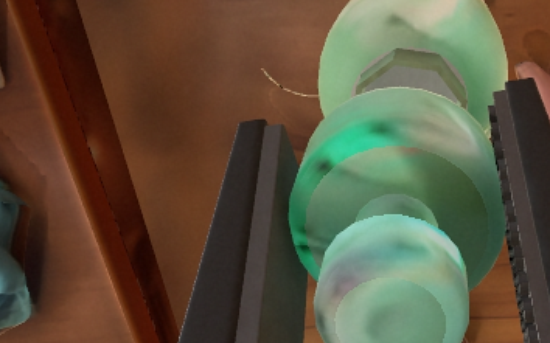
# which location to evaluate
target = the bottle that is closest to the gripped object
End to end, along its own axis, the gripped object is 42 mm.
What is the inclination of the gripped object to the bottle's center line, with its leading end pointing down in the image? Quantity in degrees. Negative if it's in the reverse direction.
-5

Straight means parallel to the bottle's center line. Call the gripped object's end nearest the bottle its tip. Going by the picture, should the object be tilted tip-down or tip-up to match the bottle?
tip-down

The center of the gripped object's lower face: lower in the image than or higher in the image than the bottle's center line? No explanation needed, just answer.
higher

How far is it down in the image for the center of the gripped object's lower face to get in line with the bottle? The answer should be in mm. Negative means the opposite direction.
3
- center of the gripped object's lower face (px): (399,179)
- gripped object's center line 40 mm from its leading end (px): (390,315)
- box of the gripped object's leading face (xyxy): [302, 86, 497, 263]
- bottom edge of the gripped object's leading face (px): (397,263)
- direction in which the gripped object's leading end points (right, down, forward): [0.08, -0.42, 0.91]
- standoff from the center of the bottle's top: 53 mm
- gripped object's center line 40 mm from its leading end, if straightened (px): (384,289)
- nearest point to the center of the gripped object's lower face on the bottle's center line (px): (397,197)
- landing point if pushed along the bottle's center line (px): (409,102)
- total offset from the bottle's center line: 3 mm
